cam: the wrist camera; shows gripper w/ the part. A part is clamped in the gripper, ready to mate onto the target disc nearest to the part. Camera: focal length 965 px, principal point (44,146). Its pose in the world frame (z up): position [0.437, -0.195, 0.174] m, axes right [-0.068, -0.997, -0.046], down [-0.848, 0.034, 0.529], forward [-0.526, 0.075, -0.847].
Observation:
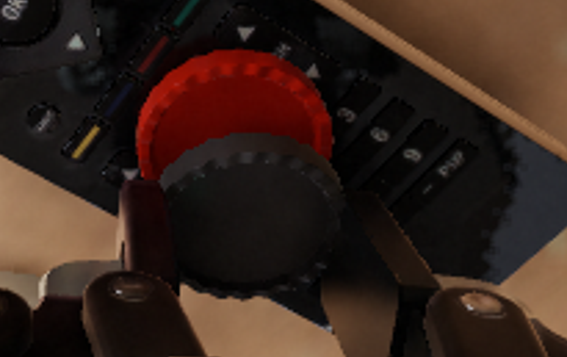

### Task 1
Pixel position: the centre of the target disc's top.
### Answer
(234,151)
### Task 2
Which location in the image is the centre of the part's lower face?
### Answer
(244,207)
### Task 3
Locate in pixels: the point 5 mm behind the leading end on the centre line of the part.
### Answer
(247,226)
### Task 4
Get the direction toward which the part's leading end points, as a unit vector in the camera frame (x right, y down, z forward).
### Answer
[0.05, -0.60, 0.80]
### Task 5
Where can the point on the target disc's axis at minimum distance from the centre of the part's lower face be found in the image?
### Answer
(237,163)
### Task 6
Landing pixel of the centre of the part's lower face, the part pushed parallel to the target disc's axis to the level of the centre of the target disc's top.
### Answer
(241,194)
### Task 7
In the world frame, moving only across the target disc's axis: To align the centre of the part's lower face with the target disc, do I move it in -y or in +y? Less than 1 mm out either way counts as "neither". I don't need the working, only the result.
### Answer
+y
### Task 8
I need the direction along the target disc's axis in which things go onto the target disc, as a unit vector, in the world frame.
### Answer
[0.00, 0.00, -1.00]
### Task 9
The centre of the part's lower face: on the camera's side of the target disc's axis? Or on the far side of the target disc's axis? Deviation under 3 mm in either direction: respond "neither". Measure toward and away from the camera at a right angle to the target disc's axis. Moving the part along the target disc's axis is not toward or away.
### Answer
Far side
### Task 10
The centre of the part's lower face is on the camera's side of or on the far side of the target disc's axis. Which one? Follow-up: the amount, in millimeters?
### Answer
Far side, 9 mm
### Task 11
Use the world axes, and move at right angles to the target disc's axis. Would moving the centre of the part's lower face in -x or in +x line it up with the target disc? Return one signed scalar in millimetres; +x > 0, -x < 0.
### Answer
9
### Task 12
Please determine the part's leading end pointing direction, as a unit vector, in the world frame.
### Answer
[0.08, -0.01, -1.00]
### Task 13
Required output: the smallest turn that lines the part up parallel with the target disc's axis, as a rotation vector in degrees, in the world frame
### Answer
[1, 5, 0]
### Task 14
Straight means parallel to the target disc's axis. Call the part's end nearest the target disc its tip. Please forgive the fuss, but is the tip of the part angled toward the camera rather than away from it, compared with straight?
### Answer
Yes
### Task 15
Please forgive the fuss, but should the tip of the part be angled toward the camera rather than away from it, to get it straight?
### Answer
No
